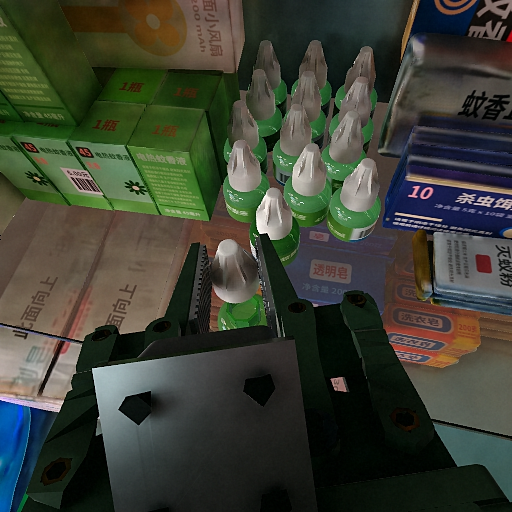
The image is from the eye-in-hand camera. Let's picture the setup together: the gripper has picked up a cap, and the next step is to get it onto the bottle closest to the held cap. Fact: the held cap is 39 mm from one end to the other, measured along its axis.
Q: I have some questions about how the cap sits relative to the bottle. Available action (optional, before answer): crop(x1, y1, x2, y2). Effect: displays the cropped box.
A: crop(170, 200, 310, 340)
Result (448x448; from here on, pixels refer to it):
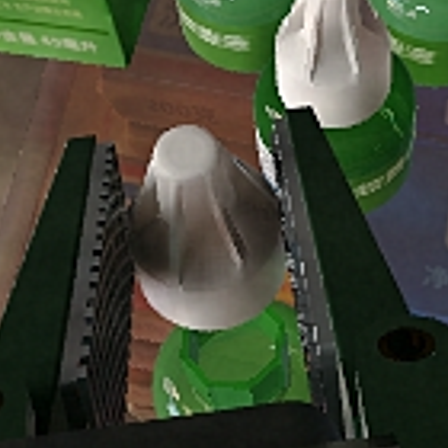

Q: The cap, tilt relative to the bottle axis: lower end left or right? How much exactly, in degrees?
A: 0 degrees

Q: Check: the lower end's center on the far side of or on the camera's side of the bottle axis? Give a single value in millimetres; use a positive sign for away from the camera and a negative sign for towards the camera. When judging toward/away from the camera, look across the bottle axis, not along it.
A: 5

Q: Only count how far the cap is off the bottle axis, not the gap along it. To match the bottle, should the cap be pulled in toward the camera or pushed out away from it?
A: Pulled in
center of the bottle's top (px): x=232, y=339
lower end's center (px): x=212, y=259
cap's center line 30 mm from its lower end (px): x=193, y=180
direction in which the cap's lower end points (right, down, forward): [0.05, 0.47, 0.88]
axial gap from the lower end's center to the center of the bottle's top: 27 mm
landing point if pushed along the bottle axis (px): x=227, y=315
